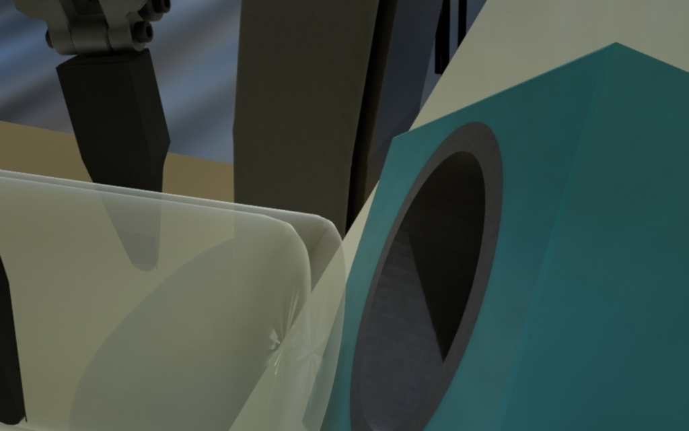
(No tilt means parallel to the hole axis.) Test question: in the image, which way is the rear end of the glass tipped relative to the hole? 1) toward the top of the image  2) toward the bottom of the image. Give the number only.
2
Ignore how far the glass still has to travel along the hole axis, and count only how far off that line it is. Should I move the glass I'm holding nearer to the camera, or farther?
I should move it nearer.
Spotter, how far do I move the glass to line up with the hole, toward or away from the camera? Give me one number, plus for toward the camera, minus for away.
+15 mm
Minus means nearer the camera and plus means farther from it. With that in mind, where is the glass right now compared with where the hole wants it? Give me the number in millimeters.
+15 mm
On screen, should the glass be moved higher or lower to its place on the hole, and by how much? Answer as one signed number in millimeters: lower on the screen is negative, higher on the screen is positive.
+20 mm
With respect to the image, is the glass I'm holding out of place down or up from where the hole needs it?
down
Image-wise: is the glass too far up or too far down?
Too far down
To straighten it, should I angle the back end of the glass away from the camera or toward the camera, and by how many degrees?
Toward the camera, 25 degrees
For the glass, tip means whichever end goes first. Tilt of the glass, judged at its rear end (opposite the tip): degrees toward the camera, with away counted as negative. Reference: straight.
-25°
